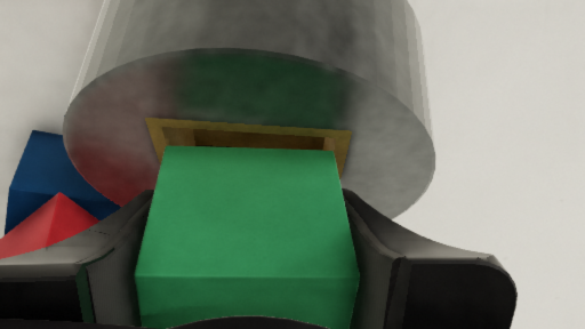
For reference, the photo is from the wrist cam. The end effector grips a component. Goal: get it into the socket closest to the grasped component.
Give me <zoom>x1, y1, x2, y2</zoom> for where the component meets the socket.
<zoom>90, 19, 400, 329</zoom>
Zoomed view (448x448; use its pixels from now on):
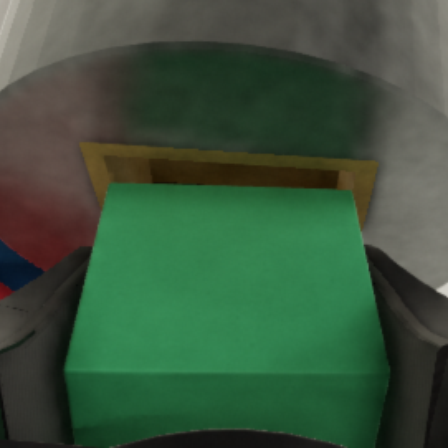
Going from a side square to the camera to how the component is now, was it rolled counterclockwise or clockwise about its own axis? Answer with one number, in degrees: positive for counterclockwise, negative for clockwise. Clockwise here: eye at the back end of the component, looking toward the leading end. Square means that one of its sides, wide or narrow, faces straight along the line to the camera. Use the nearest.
-0.4
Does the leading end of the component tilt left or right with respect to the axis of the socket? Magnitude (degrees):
Left, 3.0 degrees
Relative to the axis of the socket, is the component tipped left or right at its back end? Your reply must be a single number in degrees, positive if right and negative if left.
3.0
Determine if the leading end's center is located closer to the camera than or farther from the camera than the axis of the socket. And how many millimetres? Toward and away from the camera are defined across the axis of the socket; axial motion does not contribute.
Closer, 0.5 mm
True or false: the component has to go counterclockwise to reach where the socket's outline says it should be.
True.
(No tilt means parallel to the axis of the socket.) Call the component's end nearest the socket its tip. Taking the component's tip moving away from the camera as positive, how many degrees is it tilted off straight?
23.3°
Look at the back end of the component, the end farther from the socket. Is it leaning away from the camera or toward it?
Toward it
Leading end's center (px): (229, 277)
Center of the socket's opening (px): (232, 227)
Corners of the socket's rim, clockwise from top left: (102, 154), (356, 171), (333, 282), (136, 269)
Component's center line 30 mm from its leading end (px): (226, 381)
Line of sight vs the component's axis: 41.1 degrees
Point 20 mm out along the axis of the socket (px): (224, 306)
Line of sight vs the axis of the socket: 60.5 degrees
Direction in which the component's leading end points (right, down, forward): [-0.05, -0.59, 0.81]
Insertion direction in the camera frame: [0.05, -0.85, 0.52]
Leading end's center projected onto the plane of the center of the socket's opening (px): (234, 226)
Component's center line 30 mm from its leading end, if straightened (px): (215, 410)
